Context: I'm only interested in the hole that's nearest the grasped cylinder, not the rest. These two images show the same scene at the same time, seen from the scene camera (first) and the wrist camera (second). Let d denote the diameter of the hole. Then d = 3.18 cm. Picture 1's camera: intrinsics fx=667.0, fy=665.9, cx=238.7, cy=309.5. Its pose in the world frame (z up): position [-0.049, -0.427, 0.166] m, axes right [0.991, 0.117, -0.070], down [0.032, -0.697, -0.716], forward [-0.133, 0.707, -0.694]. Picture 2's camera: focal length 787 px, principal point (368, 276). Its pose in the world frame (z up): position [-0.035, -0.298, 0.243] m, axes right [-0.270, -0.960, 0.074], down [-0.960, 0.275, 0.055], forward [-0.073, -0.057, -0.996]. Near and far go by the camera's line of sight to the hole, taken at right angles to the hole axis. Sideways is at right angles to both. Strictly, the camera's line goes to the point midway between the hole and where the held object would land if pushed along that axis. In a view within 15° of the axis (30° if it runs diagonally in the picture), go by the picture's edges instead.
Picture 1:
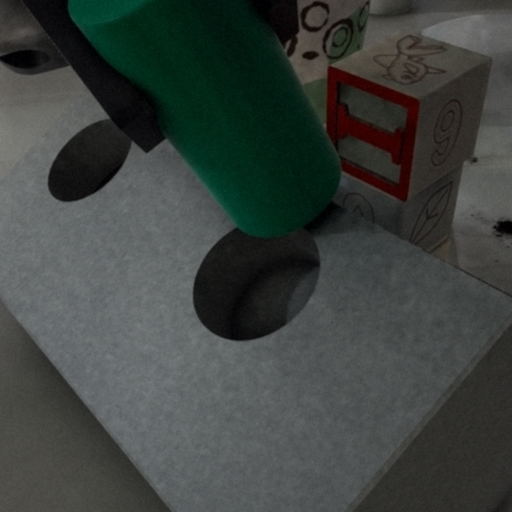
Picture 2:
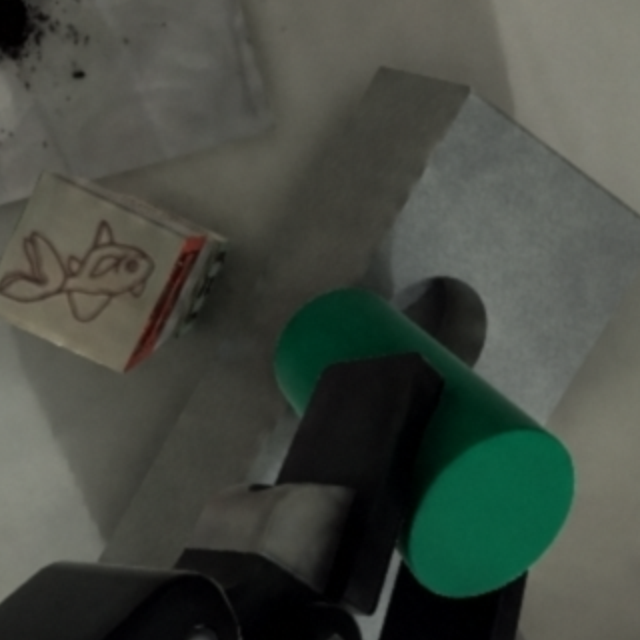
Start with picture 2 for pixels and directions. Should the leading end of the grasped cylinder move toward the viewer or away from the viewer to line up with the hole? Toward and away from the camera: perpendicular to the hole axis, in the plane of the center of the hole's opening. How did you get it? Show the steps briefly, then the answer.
Picture 2: leading end at (338, 350), hole at (427, 342)
Picture 1: leading end at (283, 186), hole at (253, 276)
Let g be the gap along the axis, d the offset away from picture 2's camera, and s the offset downward in picture 2
s ≈ 14.4 mm
In picture 2 it looks -13.4 mm out along the axis: 0.63 g + 0.78 d - 0.05 s = -13.4
In picture 1 it looks 18.8 mm across the axis (right is positive): -1.0 d + 0.07 s = 18.8
Solving: g = 1.9 mm, d = -17.8 mm
Answer: Away
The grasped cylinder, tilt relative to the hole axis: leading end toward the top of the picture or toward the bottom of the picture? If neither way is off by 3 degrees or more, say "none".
none
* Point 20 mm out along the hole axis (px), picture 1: (209, 226)
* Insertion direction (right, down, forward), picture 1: [0.46, 0.46, 0.76]
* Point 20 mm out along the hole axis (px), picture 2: (475, 381)
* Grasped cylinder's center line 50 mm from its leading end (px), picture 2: (457, 483)
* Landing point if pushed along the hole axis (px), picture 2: (335, 347)
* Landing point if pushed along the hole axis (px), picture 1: (286, 191)
